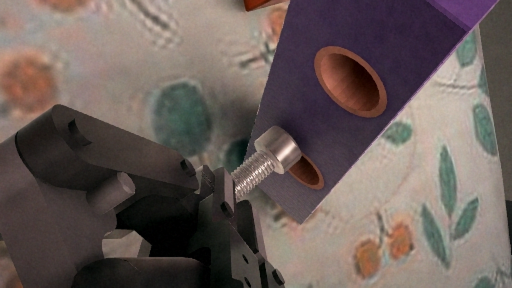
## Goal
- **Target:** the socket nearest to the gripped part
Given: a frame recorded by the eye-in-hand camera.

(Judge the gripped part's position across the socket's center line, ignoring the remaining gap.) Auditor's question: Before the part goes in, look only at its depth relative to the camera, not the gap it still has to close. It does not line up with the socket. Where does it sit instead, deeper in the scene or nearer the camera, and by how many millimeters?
Nearer the camera, 13 mm

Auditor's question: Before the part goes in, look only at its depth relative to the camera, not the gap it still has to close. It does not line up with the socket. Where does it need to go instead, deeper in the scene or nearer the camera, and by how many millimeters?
Deeper in the scene, 13 mm
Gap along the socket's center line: 1 mm

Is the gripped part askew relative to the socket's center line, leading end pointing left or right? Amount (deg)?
Right, 4 degrees

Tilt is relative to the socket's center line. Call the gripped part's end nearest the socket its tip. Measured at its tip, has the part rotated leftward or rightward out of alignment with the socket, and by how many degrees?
Rightward, 4°
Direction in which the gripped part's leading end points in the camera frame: [0.74, -0.62, 0.27]
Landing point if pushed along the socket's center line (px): (289, 139)
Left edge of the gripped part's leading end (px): (273, 125)
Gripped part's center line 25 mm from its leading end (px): (239, 182)
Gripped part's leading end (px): (287, 141)
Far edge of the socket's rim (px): (292, 173)
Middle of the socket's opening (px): (299, 166)
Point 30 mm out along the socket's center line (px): (251, 217)
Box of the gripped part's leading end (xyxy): [272, 124, 302, 158]

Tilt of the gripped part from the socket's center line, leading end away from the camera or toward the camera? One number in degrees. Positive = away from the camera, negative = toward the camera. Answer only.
-6

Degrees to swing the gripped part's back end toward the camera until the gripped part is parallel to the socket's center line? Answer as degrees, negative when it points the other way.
6
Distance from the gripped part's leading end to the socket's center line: 17 mm
